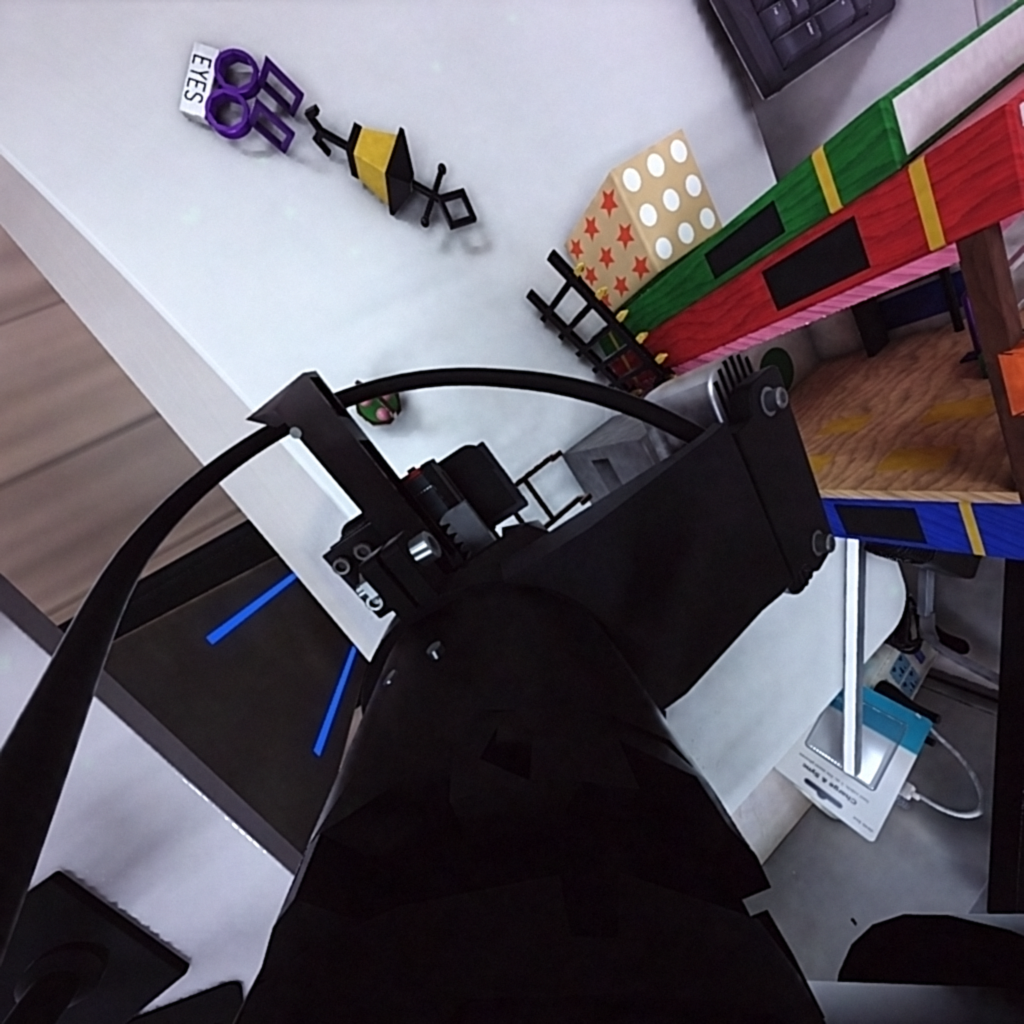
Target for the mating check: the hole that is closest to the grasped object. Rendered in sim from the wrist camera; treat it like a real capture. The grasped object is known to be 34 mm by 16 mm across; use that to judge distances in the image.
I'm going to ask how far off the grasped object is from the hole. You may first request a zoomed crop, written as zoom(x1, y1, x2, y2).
zoom(470, 330, 720, 580)
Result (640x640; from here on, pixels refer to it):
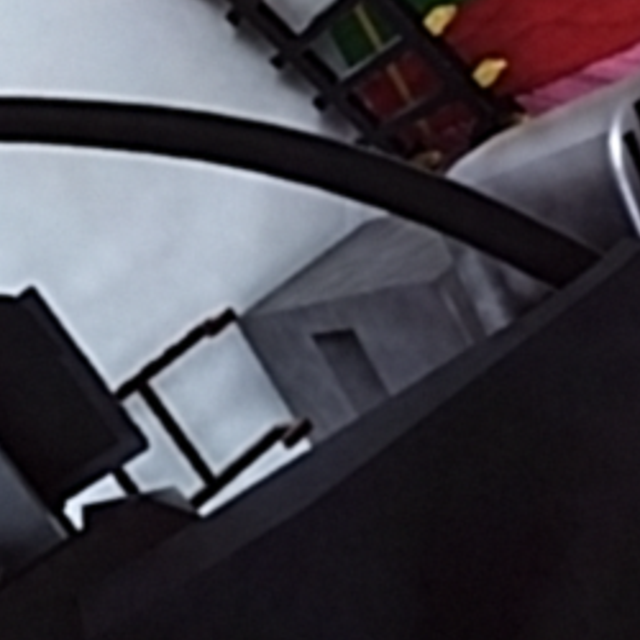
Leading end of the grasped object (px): [258, 372]
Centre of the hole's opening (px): [366, 394]
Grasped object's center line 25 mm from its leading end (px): [181, 435]
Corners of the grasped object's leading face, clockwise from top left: [203, 319], [231, 305], [315, 427], [282, 432]
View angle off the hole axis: 62.5°
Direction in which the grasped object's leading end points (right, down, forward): [0.75, -0.61, 0.26]
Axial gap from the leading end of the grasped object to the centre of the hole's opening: 0.0196 m
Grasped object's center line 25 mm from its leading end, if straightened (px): [176, 434]
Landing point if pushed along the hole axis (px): [319, 325]
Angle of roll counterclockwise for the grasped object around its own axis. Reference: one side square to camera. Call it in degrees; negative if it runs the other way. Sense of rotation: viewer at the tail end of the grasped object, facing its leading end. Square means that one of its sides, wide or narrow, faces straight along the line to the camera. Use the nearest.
-10.8
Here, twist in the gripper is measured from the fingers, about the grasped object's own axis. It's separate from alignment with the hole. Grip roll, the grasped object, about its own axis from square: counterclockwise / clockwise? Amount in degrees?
5.1° counterclockwise
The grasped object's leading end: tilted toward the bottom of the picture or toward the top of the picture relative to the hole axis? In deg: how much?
2.0° up
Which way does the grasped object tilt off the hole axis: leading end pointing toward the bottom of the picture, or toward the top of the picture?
Up
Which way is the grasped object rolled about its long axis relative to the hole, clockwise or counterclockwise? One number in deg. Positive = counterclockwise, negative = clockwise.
5.0
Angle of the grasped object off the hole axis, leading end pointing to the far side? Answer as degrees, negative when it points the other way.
4.3
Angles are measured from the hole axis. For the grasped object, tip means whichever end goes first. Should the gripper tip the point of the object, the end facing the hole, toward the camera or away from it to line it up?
Toward the camera
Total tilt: 4.7°
